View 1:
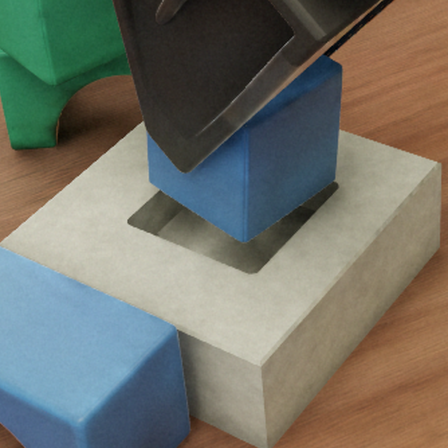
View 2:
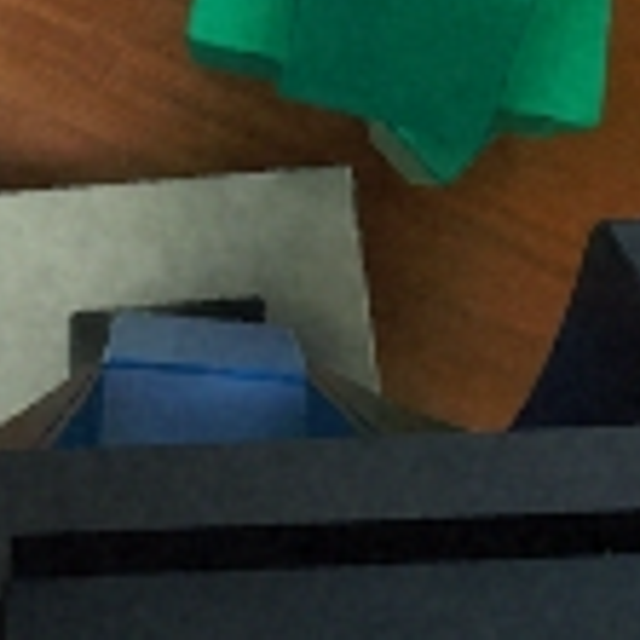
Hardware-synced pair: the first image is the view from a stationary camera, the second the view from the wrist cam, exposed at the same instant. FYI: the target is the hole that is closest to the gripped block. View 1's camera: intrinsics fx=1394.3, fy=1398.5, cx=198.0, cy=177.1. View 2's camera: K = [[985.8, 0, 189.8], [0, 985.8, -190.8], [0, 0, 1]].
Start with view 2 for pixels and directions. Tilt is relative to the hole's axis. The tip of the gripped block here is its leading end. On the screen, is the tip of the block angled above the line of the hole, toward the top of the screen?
Yes

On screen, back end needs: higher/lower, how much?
Higher, 5°

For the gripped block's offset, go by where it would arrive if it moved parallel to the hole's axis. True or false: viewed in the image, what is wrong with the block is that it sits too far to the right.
True

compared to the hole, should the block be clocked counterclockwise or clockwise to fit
counterclockwise

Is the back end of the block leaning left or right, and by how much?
Right, 2°

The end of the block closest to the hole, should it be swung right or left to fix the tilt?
It should be swung right.

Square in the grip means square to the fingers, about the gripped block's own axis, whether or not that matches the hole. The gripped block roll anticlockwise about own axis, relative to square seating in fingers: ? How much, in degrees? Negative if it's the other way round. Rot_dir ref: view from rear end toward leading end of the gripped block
-6

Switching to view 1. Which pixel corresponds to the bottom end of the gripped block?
(242, 181)

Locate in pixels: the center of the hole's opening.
(233, 203)

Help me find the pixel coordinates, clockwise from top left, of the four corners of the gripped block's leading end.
(145, 182), (240, 122), (338, 180), (244, 247)

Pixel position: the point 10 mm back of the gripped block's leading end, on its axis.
(242, 143)

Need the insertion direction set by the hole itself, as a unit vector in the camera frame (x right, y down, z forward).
[0.09, 0.79, 0.61]

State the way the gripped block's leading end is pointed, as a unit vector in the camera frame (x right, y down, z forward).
[0.01, 0.77, 0.64]

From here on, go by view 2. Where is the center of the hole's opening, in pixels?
(172, 416)

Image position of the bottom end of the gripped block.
(196, 416)

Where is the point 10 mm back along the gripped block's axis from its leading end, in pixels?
(197, 438)

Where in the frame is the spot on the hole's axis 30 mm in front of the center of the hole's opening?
(165, 469)

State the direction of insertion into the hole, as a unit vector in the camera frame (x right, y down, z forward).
[0.02, 0.35, 0.94]

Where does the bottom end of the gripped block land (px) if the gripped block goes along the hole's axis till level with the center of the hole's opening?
(197, 412)

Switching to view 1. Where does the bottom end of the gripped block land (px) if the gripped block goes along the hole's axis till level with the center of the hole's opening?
(243, 192)
